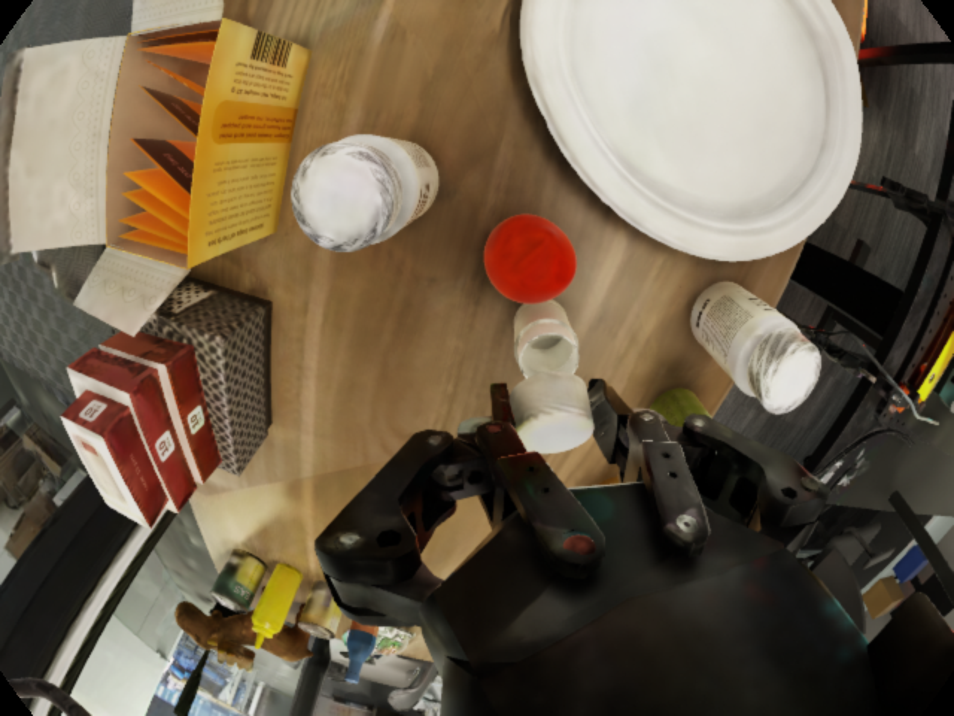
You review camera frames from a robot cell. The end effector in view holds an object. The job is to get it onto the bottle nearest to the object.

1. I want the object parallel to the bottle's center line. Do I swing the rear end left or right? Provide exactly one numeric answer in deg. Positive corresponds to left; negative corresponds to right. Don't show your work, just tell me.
0
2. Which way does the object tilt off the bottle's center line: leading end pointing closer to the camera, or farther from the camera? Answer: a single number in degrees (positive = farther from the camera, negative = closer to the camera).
-22
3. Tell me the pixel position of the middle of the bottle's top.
(549, 361)
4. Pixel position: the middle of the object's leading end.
(548, 395)
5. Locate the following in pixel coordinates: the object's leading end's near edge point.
(543, 372)
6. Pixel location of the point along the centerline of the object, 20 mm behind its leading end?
(555, 437)
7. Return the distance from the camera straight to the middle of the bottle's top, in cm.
19.1 cm
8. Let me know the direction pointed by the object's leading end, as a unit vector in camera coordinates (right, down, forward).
[-0.03, -0.76, 0.64]
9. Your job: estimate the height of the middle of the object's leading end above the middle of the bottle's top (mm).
28.8 mm
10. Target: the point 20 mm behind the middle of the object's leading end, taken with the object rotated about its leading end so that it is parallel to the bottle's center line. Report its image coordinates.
(552, 424)
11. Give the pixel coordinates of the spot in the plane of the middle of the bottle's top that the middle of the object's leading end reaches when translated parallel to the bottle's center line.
(542, 362)
